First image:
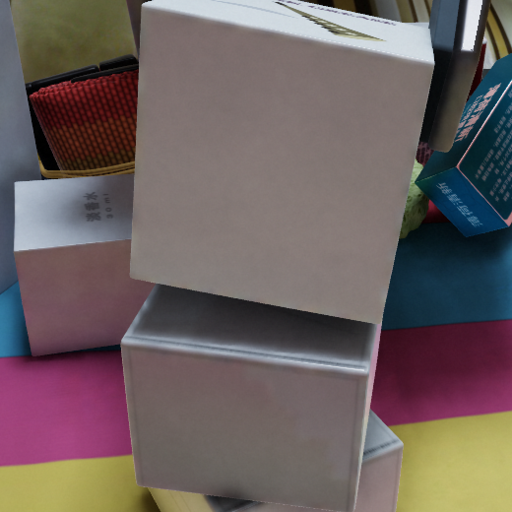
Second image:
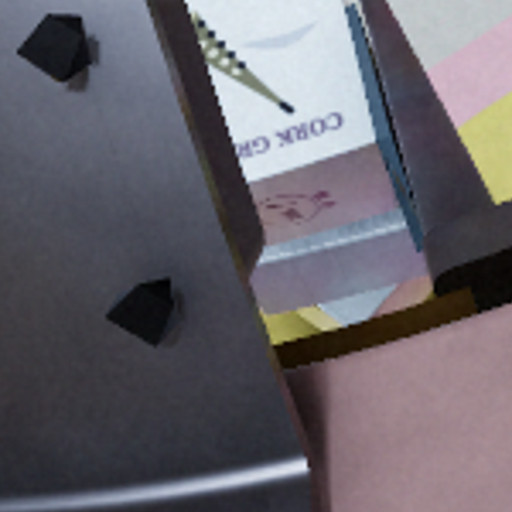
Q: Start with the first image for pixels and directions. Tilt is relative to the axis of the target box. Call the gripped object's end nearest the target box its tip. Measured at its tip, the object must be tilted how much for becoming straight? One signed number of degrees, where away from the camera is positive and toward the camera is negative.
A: +7°
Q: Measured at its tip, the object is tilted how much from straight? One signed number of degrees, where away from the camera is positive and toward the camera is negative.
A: -7°
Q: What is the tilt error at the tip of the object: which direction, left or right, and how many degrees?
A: Left, 6°
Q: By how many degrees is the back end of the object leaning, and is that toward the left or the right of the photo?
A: 6°, toward the right.
